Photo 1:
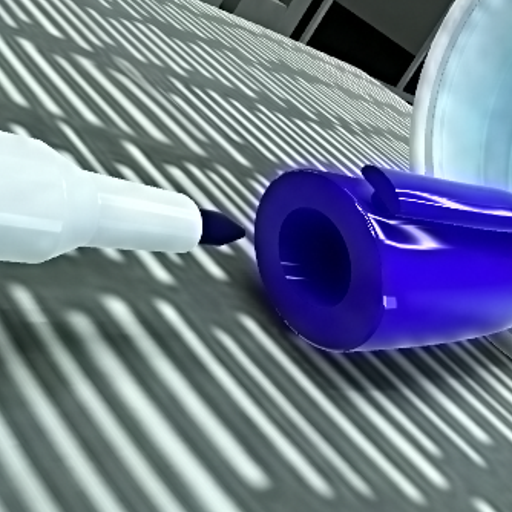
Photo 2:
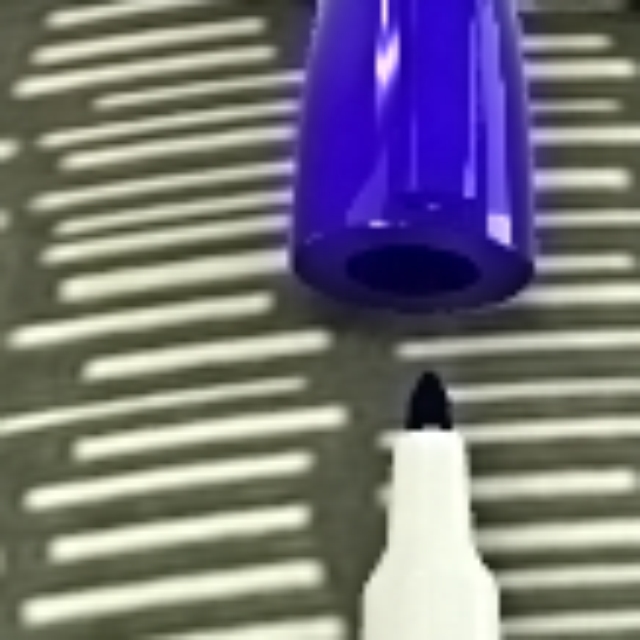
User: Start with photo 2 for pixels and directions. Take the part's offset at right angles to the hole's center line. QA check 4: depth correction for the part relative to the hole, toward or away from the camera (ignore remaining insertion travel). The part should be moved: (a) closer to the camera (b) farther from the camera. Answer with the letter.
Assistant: b
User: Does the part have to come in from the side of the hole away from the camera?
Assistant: No
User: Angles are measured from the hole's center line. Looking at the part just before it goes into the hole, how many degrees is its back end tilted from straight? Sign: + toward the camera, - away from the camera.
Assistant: +2°
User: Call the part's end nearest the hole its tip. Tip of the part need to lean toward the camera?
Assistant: Yes
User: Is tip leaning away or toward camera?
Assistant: away
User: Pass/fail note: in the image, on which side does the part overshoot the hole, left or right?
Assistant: Right
